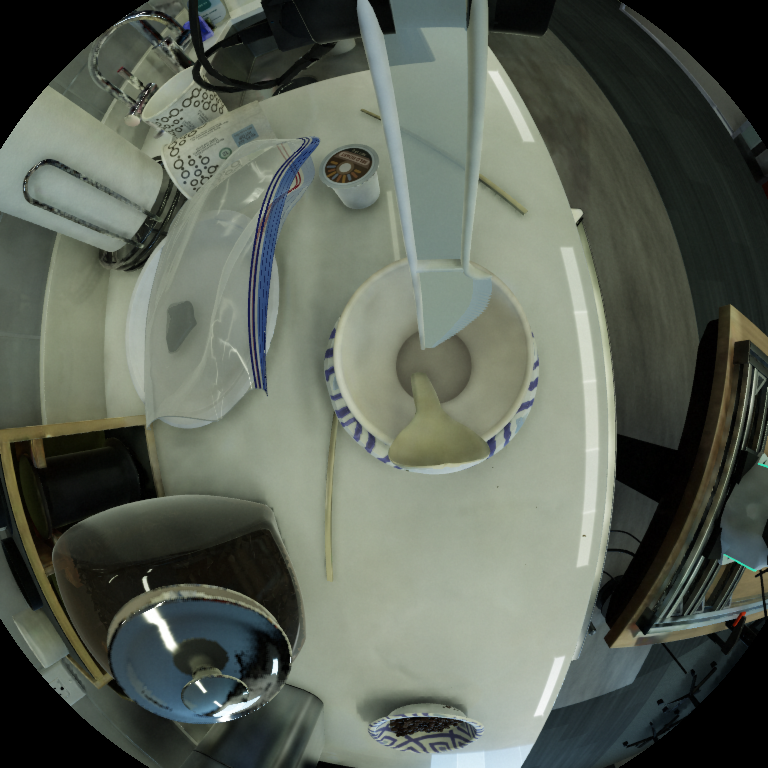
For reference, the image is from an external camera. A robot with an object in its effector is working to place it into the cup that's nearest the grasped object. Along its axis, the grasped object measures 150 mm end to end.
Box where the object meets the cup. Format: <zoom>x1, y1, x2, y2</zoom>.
<zoom>240, 160, 630, 550</zoom>
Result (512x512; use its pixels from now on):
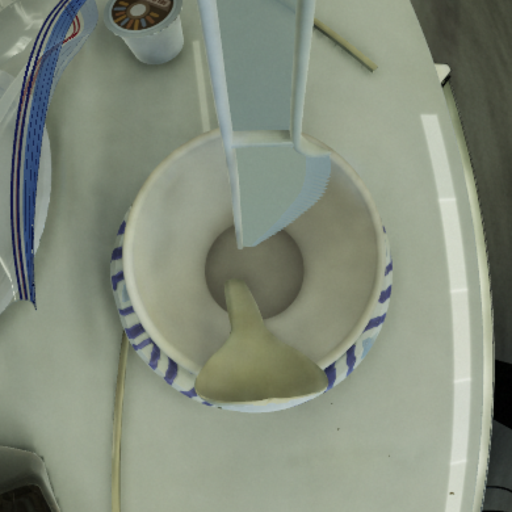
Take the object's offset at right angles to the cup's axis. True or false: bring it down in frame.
True
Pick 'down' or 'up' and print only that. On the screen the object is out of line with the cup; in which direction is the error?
up
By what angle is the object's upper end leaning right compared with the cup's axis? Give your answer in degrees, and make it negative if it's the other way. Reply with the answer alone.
0
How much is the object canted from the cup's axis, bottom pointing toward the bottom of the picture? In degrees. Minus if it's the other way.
8
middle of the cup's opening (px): (253, 250)
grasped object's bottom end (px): (248, 246)
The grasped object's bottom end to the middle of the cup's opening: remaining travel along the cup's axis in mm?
Hard to tell from nearly end-on: about 0 to 10 mm. A side view would settle it.
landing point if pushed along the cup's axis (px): (248, 247)
